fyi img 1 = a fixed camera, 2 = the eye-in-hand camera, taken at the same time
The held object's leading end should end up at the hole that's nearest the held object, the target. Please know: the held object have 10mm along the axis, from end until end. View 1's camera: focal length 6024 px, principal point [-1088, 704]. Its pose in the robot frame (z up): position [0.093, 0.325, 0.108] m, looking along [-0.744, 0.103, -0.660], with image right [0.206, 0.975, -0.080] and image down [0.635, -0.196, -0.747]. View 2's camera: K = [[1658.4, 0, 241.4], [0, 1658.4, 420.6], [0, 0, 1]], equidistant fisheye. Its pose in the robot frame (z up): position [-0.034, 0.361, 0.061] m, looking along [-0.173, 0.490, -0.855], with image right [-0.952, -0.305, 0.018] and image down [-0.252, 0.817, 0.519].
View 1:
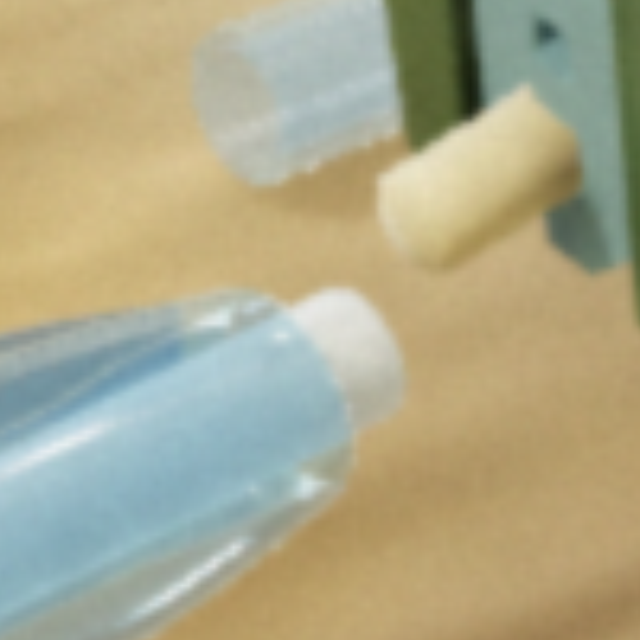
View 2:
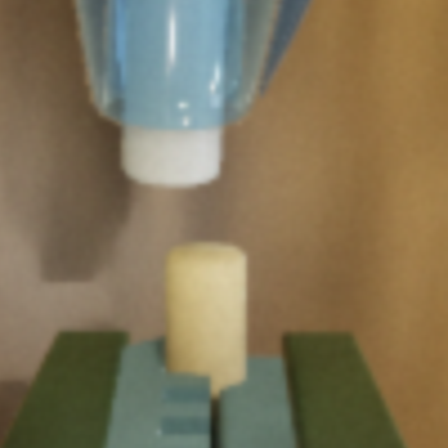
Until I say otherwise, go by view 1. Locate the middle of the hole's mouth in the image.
[363, 351]
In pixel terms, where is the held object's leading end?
[409, 228]
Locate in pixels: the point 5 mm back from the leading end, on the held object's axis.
[540, 146]
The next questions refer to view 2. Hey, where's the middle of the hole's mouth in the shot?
[171, 171]
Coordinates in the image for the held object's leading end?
[205, 251]
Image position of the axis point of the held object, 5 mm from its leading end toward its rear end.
[205, 360]
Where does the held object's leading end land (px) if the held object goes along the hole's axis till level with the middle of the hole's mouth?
[207, 187]
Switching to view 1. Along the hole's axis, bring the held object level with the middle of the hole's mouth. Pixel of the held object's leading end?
[330, 268]
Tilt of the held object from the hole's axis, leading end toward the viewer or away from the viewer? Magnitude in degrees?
4° away
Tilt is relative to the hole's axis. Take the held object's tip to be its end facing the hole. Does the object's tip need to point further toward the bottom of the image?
No
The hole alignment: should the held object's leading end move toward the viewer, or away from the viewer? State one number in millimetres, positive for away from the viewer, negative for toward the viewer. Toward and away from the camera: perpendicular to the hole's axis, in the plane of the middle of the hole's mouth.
+1
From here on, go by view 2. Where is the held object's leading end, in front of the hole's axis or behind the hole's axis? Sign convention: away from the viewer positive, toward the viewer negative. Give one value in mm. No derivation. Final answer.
-2
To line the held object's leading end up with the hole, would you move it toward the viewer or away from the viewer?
Away
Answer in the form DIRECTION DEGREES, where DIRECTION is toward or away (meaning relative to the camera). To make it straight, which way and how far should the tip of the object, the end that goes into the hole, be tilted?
toward 6
